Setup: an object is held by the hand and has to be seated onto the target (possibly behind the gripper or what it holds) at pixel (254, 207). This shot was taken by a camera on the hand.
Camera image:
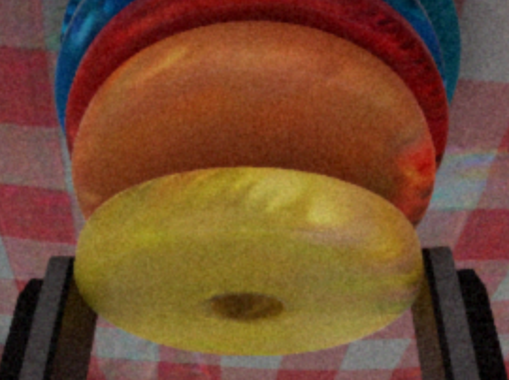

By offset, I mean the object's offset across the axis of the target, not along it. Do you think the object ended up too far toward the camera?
No

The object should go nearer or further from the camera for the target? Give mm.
Nearer, 6.0 mm.

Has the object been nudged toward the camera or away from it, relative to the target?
Away from it

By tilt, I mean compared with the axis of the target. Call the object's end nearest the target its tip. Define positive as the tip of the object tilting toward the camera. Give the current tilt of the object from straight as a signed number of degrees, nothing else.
12

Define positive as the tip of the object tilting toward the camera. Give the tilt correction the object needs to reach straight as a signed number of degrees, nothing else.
-12

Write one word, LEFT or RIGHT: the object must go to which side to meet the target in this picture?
RIGHT
